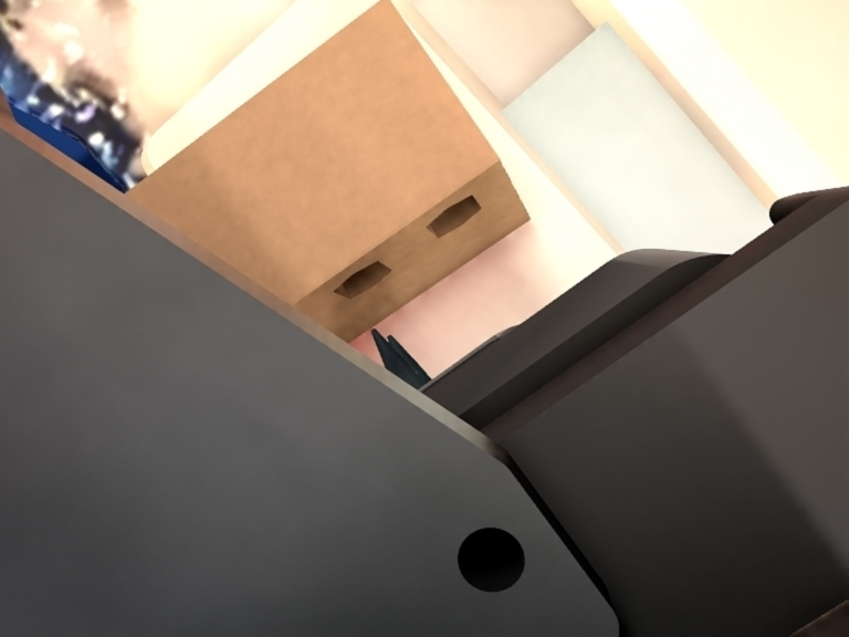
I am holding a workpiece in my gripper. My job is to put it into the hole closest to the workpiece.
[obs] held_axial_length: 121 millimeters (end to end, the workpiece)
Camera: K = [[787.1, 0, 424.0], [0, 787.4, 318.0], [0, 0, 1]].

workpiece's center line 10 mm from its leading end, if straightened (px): (406, 375)
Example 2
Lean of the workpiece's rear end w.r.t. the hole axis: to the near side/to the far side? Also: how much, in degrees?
0°
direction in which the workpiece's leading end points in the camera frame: [-0.53, -0.82, 0.24]
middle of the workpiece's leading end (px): (380, 332)
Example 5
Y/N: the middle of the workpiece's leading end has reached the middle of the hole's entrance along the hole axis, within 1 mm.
no
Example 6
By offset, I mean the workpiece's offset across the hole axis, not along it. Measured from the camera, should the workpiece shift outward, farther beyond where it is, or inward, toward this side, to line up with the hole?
Outward
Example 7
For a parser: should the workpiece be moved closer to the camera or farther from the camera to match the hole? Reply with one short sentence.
It should be moved farther from the camera.
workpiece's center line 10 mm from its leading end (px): (407, 375)
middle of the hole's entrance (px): (363, 280)
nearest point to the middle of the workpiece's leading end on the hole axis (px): (393, 329)
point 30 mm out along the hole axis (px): (439, 406)
